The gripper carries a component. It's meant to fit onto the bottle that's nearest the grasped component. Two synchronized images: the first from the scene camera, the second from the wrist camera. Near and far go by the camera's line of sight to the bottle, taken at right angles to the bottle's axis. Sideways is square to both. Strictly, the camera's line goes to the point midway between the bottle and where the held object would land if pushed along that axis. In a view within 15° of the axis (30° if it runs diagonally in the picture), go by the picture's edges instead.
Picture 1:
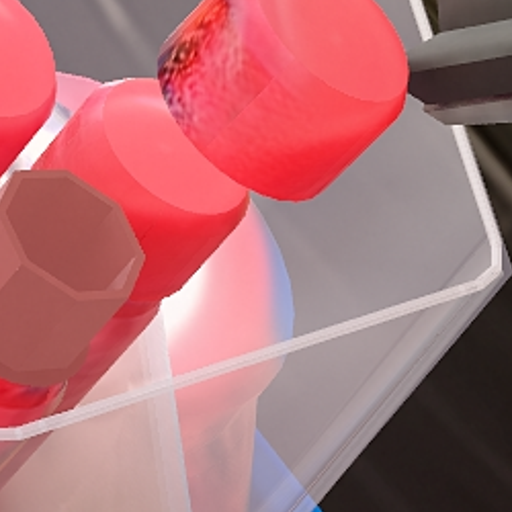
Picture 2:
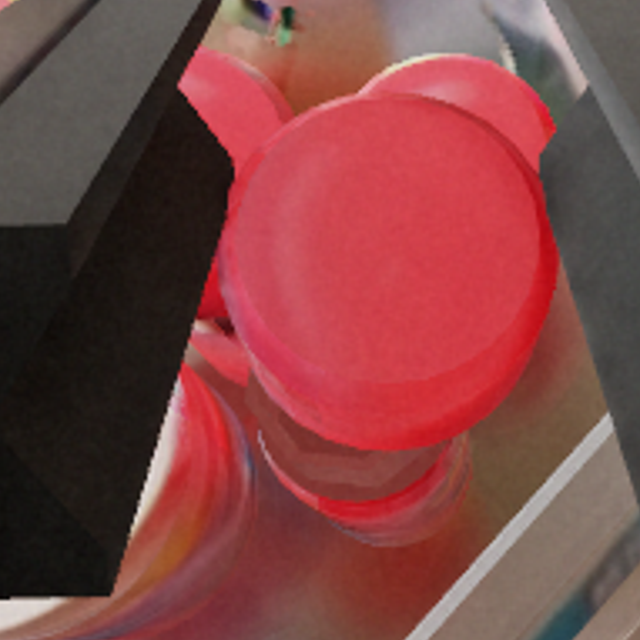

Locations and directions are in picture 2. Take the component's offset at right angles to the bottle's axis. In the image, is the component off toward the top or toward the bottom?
Top
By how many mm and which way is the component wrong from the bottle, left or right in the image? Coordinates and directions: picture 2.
8 mm right
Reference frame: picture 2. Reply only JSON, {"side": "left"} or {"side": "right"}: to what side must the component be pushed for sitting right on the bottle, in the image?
{"side": "left"}
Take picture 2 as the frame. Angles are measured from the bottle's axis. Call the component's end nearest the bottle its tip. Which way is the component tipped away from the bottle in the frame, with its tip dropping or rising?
dropping
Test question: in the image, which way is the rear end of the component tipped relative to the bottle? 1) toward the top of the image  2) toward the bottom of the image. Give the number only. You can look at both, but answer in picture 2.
1
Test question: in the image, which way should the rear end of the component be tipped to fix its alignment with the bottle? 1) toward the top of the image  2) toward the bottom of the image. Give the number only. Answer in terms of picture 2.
2
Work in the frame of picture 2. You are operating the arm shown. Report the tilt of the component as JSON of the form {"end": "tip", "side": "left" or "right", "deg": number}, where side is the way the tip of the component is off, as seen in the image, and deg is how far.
{"end": "tip", "side": "left", "deg": 4}
